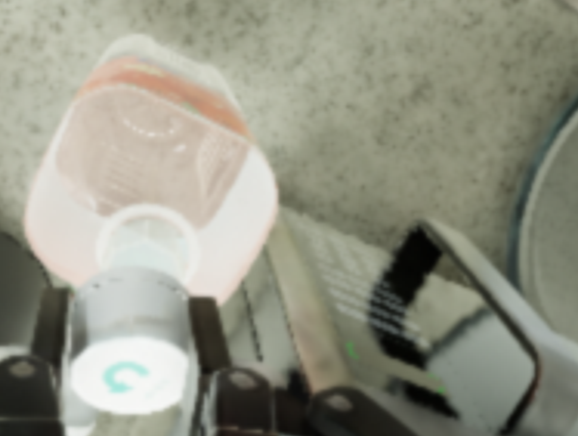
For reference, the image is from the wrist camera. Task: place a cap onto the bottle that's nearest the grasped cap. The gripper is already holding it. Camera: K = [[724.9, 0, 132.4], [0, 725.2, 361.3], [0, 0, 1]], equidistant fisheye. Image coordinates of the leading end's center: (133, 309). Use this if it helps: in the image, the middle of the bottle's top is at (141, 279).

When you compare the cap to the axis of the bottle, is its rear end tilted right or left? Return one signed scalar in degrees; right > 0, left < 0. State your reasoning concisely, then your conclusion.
Leading end at (133, 309)
20 mm back along its center line: (132, 369)
If it were straight, that would be at (129, 348)
The difference has a component of 4.6 px right
At about 4.29 px/mm, that's 4.6 / 4.29 = 1.1 mm
Its rear end leans asin(1.1 / 20) = 3° that way, so its leading end points left
=> 3
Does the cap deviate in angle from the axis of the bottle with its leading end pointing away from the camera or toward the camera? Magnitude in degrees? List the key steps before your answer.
If it were straight, the cap would be seen about 27° from end-on
It's seen about 45° from end-on
Its rear end leans 45 - 27 = 18° away from the camera, so its leading end points toward the camera
=> Toward, 18°
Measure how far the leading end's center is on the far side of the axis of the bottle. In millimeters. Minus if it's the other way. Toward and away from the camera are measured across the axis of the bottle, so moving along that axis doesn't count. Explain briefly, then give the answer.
Leading end at (133, 309), bottle at (141, 279)
Gap along the axis ≈ 25.3 mm
Pushed straight on, it lands at (136, 269)
Its miss has a component of 9.3 px toward the camera
Scale that way ≈ 3.19 px/mm
Offset = 9.3 / 3.19 = 2.9 mm
=> -2.9
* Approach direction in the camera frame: [0.04, -0.51, 0.86]
